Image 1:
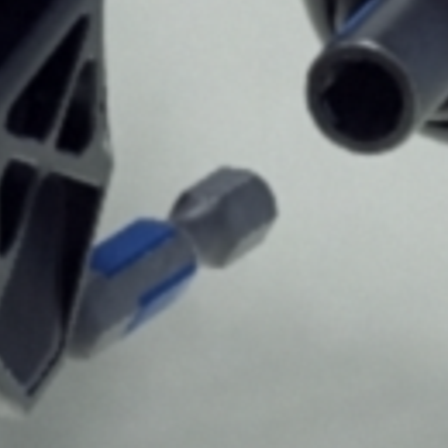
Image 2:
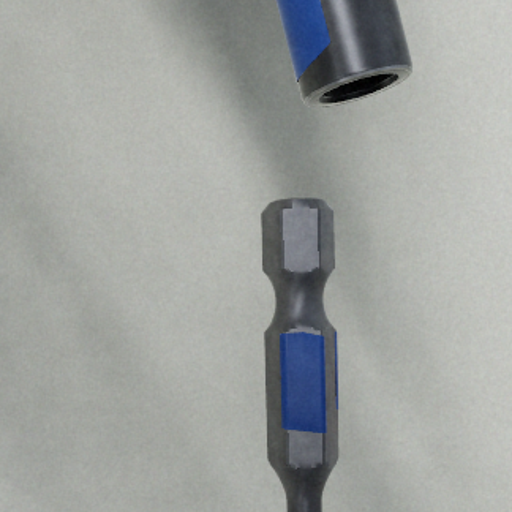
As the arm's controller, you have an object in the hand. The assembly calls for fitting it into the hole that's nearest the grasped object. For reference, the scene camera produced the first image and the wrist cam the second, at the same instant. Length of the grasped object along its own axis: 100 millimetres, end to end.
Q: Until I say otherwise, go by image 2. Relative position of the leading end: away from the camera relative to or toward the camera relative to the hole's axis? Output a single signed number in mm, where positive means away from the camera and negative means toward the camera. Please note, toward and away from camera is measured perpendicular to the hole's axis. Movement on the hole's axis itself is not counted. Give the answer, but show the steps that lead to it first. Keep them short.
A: Image 2: leading end at (297, 200), hole at (358, 88)
Image 1: leading end at (249, 199), hole at (361, 100)
Let g be the gap along the axis, d the offset away from image 2's camera, and s the offset to the right in image 2
s ≈ -8.1 mm
In image 2 it looks 8.5 mm out along the axis: 0.98 g + 0.2 d + 0.01 s = 8.5
In image 1 it looks -1.1 mm across the axis (right is positive): 0.75 d + 0.67 s = -1.1
Solving: g = 7.6 mm, d = 5.8 mm
Answer: 5.8
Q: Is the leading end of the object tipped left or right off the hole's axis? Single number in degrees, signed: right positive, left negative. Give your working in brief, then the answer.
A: Leading end at (297, 200)
20 mm back along its center line: (301, 404)
If it were straight, that would be at (347, 398)
The difference has a component of 45.8 px left
At about 10.17 px/mm, that's 45.8 / 10.17 = 4.5 mm
Its tail end leans asin(4.5 / 20) = 13° that way, so its leading end points right
Answer: 13
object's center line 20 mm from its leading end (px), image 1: (107, 293)
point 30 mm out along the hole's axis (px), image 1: (231, 238)
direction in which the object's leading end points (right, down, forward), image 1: [0.48, -0.36, 0.80]
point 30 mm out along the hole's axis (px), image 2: (438, 408)
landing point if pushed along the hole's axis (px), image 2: (277, 125)
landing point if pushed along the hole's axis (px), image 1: (281, 166)
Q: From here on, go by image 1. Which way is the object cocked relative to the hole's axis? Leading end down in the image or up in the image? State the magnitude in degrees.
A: up, 2 deg
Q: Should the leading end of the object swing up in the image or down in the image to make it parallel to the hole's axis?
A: down
